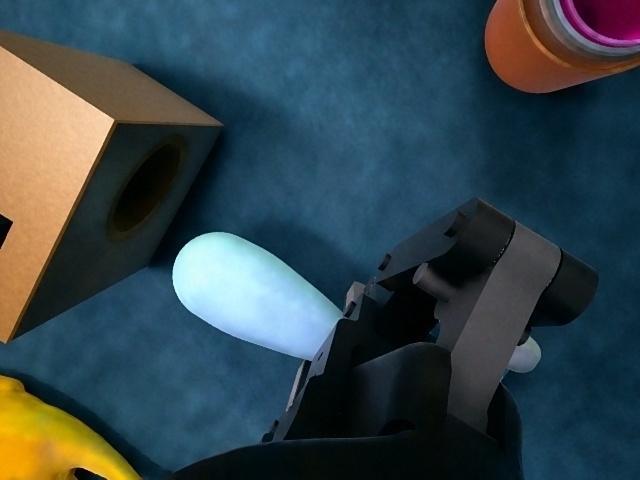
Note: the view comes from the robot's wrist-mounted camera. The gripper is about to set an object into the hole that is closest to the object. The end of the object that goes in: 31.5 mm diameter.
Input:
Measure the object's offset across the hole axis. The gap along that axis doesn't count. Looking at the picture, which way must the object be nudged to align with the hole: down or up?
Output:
Up
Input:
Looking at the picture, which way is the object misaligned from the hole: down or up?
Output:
Down
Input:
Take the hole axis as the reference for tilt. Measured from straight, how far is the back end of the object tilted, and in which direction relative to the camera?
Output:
7°, away from the camera
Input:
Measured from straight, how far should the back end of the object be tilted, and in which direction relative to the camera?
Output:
7°, toward the camera
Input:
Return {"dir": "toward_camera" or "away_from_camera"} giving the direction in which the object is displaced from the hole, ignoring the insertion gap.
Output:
{"dir": "away_from_camera"}
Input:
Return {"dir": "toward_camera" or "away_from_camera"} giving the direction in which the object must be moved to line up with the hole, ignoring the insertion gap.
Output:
{"dir": "toward_camera"}
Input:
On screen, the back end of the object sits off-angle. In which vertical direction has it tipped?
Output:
Up
